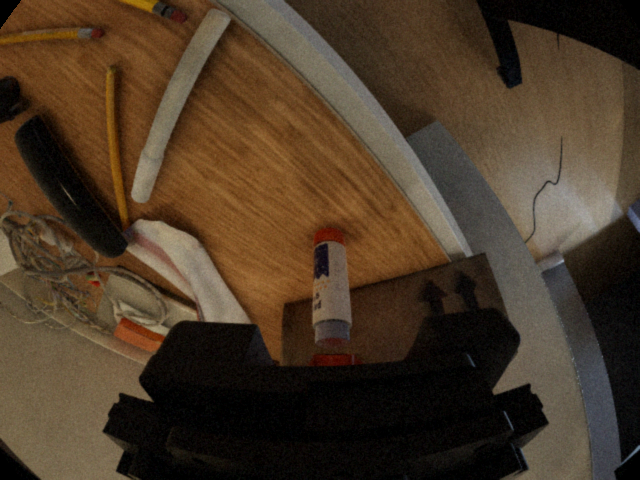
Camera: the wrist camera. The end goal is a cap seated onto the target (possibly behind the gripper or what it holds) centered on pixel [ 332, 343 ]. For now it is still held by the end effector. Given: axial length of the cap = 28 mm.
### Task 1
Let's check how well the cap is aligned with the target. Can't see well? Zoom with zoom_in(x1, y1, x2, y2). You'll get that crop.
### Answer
zoom_in(290, 320, 390, 420)
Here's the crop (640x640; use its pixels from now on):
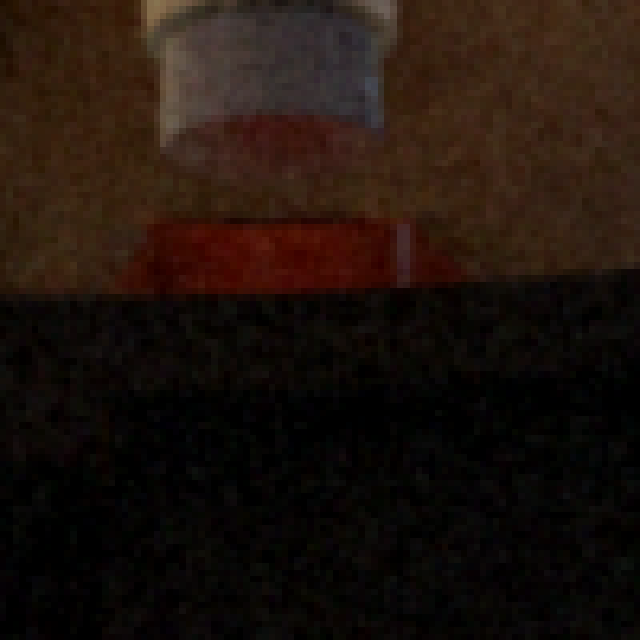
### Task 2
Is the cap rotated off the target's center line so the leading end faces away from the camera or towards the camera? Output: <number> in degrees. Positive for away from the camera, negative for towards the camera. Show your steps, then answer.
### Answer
If it were straight, the cap would be seen about 73° from end-on
It's seen about 92° from end-on
Its rear end leans 92 - 73 = 19° away from the camera, so its leading end points towards the camera
=> -19
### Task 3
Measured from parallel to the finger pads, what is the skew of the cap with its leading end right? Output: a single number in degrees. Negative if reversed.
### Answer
+1
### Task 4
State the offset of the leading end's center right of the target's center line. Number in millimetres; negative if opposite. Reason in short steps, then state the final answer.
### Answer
Leading end at (279, 220), target at (273, 150)
Gap along the axis ≈ 7.3 mm
Pushed straight on, it lands at (278, 151)
Its miss has a component of 5.3 px right
Scale that way ≈ 10.18 px/mm
Offset = 5.3 / 10.18 = 0.5 mm
=> +0.5
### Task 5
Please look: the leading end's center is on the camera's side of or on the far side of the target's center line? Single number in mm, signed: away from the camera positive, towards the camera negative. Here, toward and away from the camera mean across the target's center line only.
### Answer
+0.1
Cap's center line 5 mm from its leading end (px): (280, 270)
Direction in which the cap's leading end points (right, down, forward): [0.00, -0.92, 0.39]
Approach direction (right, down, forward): [0.01, -0.75, 0.66]
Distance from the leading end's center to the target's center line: 0.5 mm
